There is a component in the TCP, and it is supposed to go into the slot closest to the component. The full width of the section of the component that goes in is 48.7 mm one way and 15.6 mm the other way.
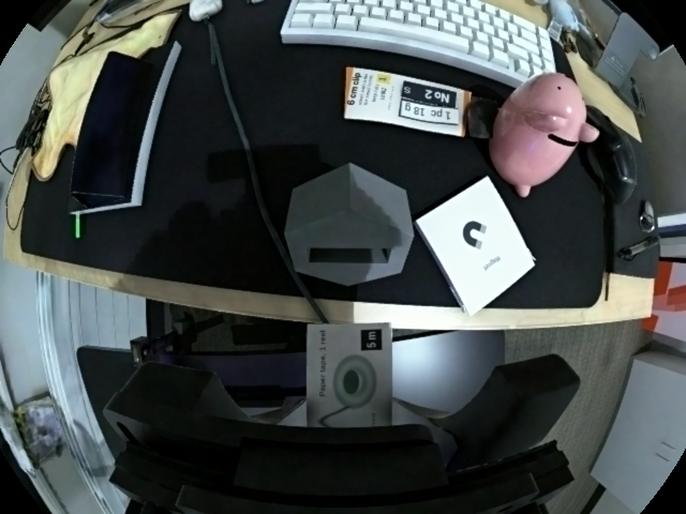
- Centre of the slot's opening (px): (348, 255)
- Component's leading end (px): (349, 324)
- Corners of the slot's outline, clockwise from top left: (306, 247), (391, 248), (387, 263), (309, 262)
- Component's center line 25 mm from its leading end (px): (349, 365)
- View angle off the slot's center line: 57°
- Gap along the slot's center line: 36.5 mm
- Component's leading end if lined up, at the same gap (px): (348, 313)
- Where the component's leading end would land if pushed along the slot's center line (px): (349, 271)
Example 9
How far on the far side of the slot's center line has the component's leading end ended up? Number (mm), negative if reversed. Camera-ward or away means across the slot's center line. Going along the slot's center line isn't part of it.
18.8
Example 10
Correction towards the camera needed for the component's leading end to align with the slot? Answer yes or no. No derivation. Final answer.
Yes
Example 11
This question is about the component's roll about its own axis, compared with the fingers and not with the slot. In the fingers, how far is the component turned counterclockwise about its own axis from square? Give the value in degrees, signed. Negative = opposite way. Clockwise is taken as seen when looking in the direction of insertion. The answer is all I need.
2
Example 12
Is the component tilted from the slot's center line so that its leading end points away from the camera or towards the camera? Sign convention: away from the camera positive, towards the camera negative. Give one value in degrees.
-13
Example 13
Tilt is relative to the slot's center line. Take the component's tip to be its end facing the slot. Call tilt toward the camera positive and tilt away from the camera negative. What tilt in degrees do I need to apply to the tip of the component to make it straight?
-13°
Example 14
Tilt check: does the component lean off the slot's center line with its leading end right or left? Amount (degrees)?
1° left
